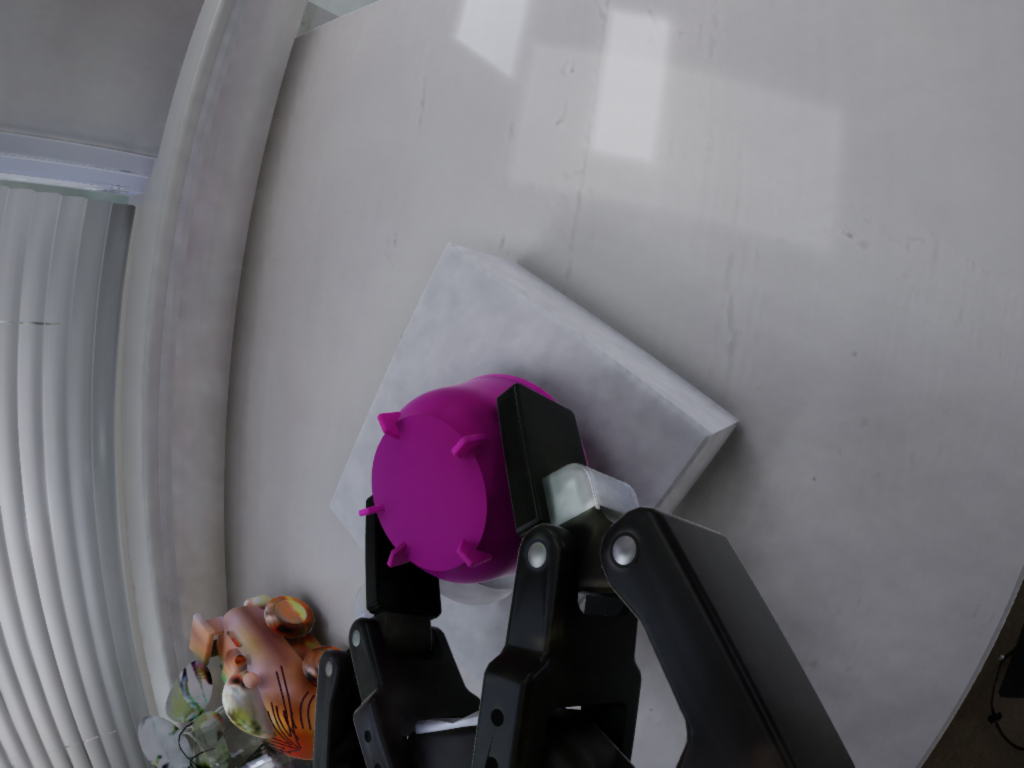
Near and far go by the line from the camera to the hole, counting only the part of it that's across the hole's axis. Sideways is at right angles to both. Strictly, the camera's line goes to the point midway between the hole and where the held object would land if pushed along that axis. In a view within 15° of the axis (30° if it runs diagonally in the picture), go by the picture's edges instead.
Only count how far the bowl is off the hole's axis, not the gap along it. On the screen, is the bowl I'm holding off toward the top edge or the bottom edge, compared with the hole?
top
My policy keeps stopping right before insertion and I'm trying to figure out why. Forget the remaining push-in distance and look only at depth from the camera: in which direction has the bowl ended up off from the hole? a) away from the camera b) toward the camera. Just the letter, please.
b
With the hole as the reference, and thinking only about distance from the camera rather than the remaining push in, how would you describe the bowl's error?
Closer to the camera than the target
